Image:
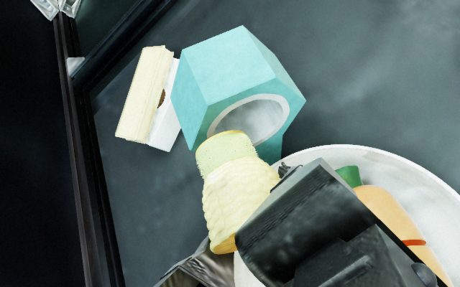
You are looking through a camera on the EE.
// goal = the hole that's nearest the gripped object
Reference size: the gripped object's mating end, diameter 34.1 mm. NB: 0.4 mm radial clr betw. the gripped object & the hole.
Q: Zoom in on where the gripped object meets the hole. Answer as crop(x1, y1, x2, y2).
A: crop(80, 0, 310, 230)
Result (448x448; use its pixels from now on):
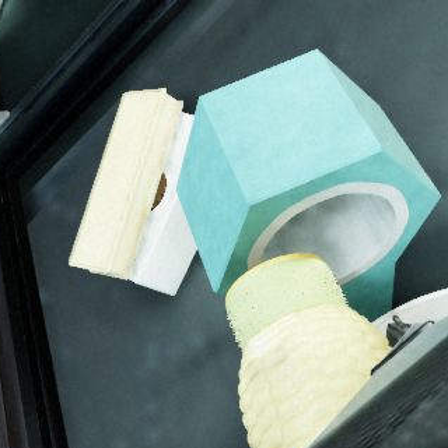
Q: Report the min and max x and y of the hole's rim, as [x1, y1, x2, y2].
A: [261, 193, 396, 289]
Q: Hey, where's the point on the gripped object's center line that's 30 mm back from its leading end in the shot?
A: (328, 403)
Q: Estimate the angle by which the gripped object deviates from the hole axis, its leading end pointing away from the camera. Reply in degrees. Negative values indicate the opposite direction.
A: -3
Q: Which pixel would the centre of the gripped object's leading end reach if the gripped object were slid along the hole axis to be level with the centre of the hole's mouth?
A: (266, 264)
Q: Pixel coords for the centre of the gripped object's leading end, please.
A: (276, 285)
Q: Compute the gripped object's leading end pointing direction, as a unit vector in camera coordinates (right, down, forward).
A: [-0.37, -0.80, 0.47]
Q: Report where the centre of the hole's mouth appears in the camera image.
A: (329, 244)
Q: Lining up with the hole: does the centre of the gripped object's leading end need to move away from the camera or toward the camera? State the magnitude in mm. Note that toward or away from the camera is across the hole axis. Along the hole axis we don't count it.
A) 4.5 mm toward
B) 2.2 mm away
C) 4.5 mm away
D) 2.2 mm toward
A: C
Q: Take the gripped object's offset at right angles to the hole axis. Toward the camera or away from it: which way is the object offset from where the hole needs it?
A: Toward
